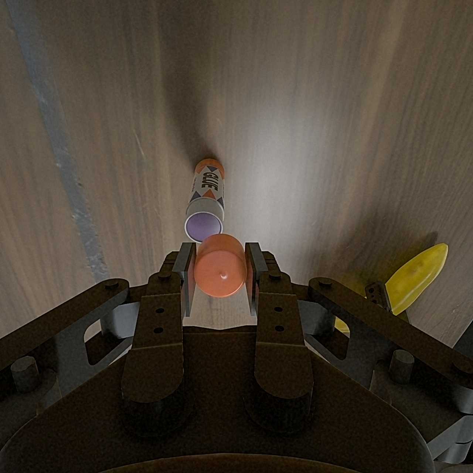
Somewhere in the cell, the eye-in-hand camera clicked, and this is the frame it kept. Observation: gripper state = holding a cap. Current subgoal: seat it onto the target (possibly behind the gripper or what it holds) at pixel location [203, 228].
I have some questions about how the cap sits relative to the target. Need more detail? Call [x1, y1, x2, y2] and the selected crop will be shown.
[140, 180, 270, 310]
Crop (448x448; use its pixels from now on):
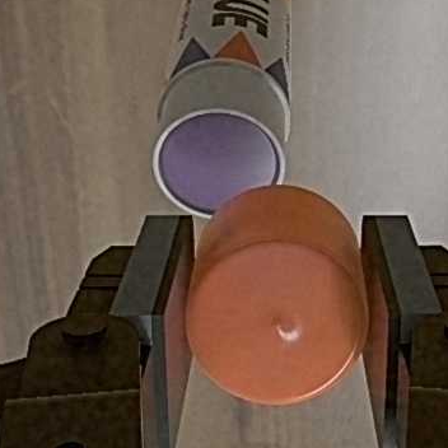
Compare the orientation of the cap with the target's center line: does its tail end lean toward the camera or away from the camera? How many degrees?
toward, 17.1°
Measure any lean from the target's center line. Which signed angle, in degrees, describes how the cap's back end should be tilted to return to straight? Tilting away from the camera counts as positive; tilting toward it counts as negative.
+17.1°
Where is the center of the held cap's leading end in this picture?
[278, 263]
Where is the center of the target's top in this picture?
[219, 166]
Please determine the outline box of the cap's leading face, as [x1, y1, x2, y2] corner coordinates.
[196, 184, 360, 338]
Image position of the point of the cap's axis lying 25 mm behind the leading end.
[277, 325]
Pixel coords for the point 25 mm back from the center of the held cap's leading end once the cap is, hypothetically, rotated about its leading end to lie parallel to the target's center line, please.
[276, 369]
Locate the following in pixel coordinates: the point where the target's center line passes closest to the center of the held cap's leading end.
[208, 261]
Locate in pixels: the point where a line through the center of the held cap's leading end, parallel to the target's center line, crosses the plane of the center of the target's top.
[280, 167]
